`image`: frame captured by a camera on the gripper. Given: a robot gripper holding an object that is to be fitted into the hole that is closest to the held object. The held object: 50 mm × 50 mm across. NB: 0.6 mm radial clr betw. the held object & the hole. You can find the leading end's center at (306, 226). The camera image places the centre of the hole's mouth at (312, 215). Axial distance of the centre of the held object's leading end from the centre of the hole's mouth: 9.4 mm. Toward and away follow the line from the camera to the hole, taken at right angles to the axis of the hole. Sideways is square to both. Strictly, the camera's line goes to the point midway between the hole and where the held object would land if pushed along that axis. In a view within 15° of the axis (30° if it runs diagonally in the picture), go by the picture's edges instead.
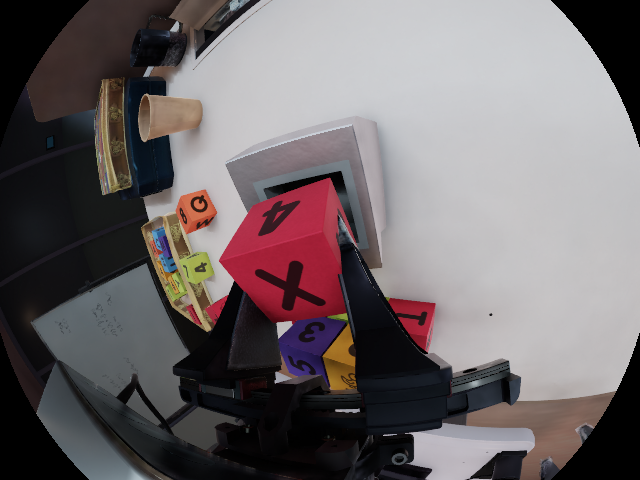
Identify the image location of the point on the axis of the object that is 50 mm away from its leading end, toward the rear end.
(291, 288)
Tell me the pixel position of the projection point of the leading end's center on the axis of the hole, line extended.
(309, 223)
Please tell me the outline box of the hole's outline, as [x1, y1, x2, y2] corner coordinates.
[262, 170, 359, 251]
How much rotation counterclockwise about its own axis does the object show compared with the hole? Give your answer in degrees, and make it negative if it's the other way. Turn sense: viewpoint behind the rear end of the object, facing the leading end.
5
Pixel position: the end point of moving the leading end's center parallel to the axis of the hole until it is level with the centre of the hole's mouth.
(309, 218)
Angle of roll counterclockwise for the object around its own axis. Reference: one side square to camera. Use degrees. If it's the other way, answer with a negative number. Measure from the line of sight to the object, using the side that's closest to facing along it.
36
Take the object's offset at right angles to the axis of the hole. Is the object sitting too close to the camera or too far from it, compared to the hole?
Too far
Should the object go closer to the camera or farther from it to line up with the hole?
Closer
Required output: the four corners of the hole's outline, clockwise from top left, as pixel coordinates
(262, 188), (341, 170), (359, 242), (290, 251)
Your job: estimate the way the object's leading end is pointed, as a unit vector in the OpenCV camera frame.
[0.09, -0.61, 0.79]
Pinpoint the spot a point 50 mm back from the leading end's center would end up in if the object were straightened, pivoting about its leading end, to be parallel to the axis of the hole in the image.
(281, 287)
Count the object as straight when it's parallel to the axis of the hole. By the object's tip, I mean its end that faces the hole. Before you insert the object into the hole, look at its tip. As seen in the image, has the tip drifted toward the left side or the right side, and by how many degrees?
The left side, 5 degrees
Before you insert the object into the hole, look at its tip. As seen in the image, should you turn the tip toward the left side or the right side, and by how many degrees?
The right side, 5 degrees
